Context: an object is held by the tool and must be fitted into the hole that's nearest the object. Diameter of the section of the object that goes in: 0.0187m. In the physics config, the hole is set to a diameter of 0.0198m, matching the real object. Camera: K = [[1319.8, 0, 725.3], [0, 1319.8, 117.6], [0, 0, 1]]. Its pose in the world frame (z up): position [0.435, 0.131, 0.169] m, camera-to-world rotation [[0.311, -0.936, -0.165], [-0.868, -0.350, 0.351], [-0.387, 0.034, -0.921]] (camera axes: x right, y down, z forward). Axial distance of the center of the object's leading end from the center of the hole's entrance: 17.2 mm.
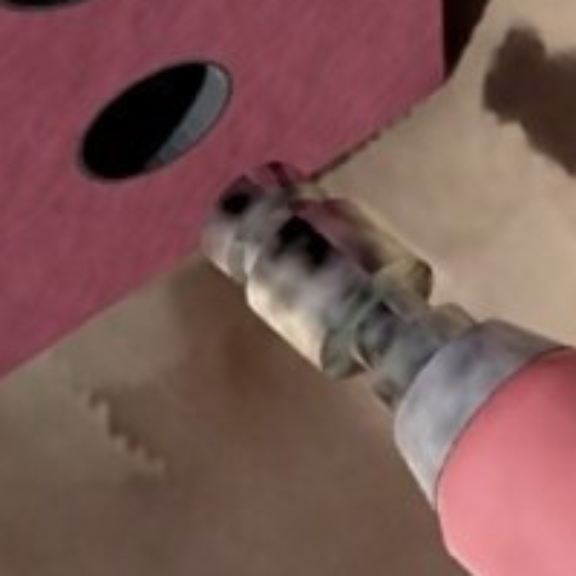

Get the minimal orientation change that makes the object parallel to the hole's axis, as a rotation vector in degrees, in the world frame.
[4, -2, -12]

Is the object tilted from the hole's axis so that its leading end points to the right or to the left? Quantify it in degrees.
7 degrees left

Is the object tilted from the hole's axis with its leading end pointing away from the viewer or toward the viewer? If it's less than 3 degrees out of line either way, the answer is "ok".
away

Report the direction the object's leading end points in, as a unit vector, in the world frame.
[0.18, 0.98, -0.07]

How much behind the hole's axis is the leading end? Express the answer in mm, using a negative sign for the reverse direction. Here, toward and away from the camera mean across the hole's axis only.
0.3

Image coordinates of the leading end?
[249, 208]

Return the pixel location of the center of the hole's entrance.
[157, 122]

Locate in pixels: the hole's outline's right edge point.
[223, 74]

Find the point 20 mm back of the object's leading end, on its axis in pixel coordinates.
[356, 299]

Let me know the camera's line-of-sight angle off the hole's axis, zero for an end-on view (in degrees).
59

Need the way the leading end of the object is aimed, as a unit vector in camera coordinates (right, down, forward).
[-0.77, -0.51, 0.38]

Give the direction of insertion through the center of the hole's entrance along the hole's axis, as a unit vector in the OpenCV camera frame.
[-0.69, -0.68, 0.26]

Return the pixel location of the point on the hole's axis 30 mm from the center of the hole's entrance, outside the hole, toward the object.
[299, 290]

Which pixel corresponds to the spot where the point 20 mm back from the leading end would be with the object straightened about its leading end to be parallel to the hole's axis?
[347, 324]

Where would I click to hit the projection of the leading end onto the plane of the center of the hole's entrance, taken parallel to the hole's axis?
[169, 114]
